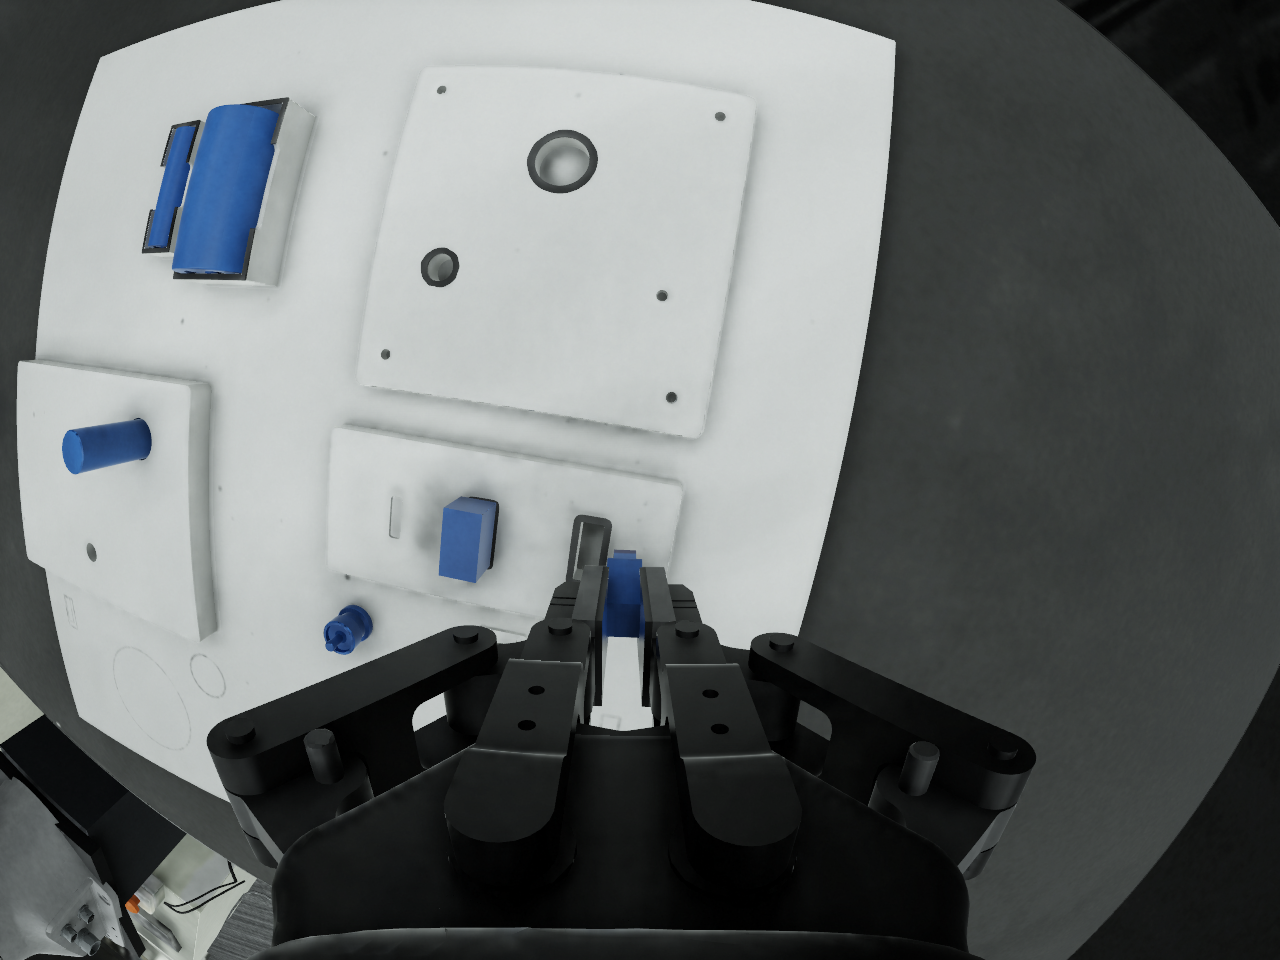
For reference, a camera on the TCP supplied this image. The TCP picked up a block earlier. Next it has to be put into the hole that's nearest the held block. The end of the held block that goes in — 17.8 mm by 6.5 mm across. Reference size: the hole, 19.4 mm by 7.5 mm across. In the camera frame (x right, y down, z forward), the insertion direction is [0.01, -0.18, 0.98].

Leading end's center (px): [623, 577]
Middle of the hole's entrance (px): [588, 553]
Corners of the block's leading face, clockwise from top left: [613, 549], [636, 550], [633, 604], [611, 604]
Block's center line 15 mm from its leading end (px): [623, 600]
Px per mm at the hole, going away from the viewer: 3.1
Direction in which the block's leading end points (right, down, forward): [-0.02, -0.26, 0.97]
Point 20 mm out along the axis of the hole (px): [581, 575]
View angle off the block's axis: 25 deg
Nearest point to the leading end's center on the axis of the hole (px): [585, 563]
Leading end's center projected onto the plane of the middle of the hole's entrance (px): [625, 566]

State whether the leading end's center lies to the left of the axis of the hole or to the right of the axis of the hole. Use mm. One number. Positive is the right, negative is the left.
12.0

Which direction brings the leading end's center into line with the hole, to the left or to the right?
Left

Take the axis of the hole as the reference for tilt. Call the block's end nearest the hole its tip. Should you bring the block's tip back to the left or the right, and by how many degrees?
The right, 3°

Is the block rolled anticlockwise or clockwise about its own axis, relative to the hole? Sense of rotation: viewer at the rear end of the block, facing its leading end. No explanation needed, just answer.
Anticlockwise

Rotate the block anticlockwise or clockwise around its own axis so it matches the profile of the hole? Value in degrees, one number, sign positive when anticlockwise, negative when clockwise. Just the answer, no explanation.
-7

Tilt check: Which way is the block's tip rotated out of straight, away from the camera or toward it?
The tip is rotated 4° toward the camera.

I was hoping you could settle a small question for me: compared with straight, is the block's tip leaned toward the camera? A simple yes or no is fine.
Yes

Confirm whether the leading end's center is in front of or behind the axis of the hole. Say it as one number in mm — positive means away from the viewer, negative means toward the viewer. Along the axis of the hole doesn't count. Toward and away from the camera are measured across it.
1.9

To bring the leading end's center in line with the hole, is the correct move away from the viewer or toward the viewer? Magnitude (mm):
1.9 mm toward
